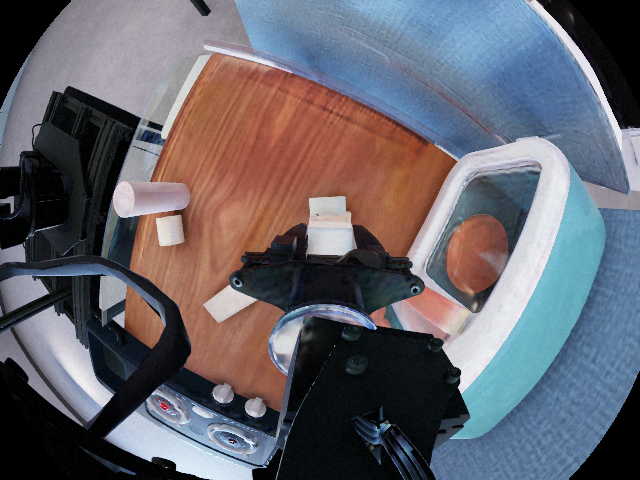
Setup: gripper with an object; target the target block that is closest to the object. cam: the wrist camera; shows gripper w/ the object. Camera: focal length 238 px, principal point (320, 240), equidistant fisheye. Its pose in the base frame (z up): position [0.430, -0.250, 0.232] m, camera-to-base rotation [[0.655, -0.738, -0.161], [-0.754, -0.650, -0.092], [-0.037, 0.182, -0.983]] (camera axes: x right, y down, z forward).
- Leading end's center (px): (329, 240)
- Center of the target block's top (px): (329, 234)
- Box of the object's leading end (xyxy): [309, 221, 351, 259]
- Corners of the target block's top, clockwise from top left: (308, 217), (347, 215), (349, 251), (311, 253)
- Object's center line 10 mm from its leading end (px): (329, 245)
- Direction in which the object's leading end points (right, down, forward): [0.04, -0.33, 0.94]
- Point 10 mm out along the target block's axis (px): (329, 236)

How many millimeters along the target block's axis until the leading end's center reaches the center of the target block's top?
Hard to tell when looking along the axis: roughly 0 to 14 mm. A look from the side would help.
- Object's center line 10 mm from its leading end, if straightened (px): (329, 243)
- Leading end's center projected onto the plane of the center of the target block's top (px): (329, 238)

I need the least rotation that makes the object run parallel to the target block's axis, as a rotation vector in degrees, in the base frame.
[-5, 7, 0]

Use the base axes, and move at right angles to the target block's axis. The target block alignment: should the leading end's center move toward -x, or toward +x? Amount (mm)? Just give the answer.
1.9 mm +x

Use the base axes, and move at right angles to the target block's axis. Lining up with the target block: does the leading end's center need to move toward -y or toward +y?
+y

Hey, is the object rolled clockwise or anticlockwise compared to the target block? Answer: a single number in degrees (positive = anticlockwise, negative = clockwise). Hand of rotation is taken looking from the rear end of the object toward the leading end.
-6

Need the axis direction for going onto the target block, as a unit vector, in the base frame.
[0.00, 0.00, -1.00]

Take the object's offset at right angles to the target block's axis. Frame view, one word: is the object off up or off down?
down

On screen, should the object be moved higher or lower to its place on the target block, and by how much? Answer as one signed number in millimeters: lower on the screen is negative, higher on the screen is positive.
+2.7 mm

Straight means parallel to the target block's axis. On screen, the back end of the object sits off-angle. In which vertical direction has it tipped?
Down

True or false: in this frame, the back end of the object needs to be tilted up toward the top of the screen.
True

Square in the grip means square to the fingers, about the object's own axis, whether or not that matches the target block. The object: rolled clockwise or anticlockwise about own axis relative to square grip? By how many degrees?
0°
